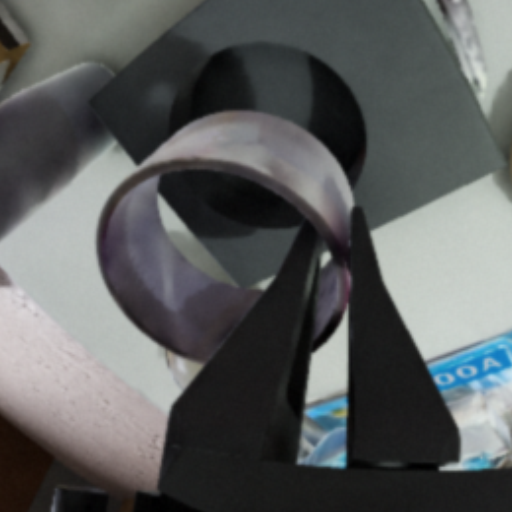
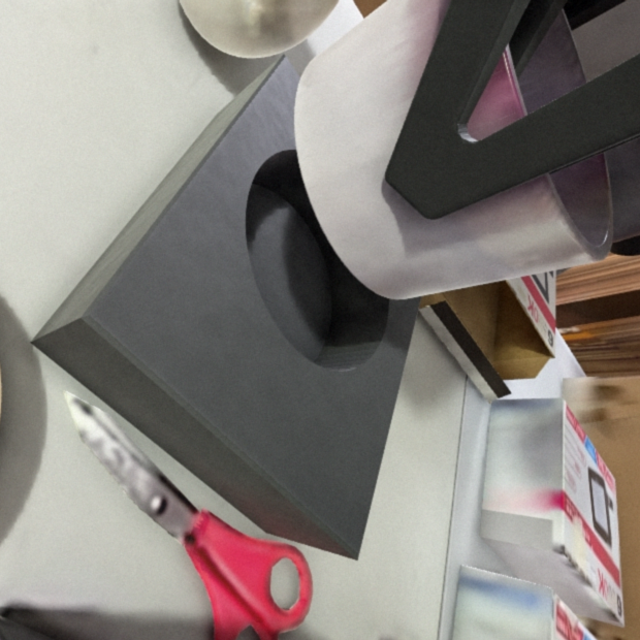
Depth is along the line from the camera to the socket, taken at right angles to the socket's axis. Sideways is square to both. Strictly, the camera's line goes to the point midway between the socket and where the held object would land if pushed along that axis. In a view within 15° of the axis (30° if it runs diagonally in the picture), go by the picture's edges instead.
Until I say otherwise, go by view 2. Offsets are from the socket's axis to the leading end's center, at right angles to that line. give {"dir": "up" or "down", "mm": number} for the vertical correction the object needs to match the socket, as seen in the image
{"dir": "down", "mm": 18.9}

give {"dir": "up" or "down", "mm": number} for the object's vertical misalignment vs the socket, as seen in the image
{"dir": "up", "mm": 18.9}

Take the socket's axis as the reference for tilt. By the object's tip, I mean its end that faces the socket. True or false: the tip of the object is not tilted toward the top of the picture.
False
